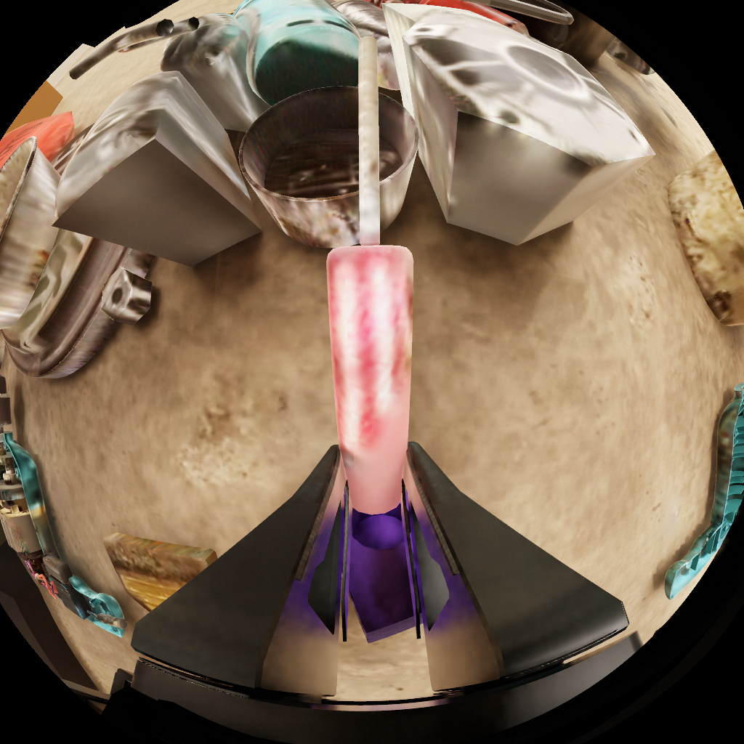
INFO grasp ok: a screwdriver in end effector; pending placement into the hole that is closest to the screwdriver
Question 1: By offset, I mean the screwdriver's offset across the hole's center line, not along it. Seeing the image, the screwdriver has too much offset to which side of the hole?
The left
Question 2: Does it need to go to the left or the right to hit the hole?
right
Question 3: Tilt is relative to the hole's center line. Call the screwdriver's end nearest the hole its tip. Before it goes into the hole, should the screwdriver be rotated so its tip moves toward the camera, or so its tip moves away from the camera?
It should be rotated so its tip moves away from the camera.
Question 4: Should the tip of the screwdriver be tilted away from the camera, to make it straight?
Yes
